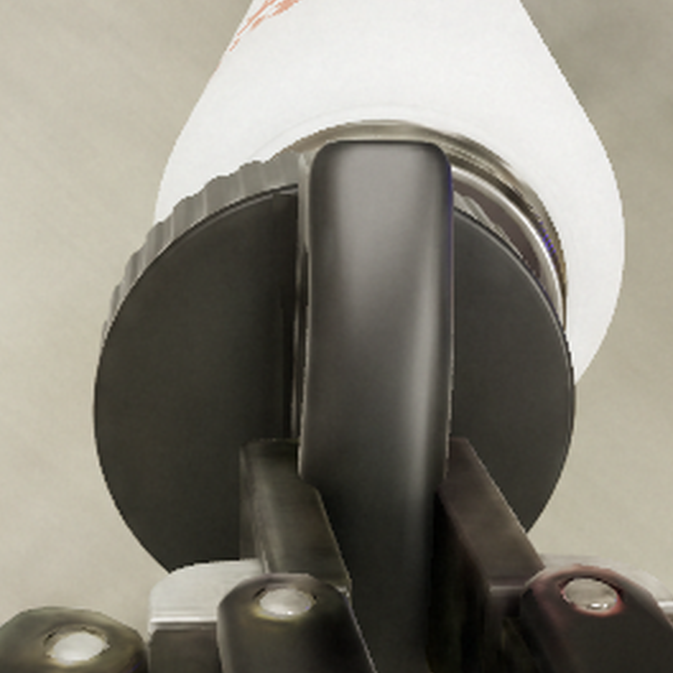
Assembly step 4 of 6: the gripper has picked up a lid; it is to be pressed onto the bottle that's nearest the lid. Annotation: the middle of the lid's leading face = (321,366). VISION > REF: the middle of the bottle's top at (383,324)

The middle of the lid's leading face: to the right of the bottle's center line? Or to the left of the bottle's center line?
Left
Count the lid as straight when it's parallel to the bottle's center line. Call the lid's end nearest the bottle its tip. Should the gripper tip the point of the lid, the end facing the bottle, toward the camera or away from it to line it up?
Toward the camera
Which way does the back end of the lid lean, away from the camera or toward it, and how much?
Toward the camera, 3 degrees.
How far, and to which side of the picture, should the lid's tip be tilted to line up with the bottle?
7° to the right
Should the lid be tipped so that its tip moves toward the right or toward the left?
Its tip should move toward the right.
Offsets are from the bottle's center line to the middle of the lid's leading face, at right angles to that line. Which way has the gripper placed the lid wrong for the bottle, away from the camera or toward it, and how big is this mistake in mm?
Toward the camera, 1.2 mm.
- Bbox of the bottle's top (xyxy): [207, 153, 562, 481]
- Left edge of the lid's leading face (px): (98,363)
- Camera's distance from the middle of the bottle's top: 24.1 cm
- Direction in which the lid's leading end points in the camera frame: [-0.01, -0.27, 0.96]
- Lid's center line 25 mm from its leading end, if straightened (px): (314,438)
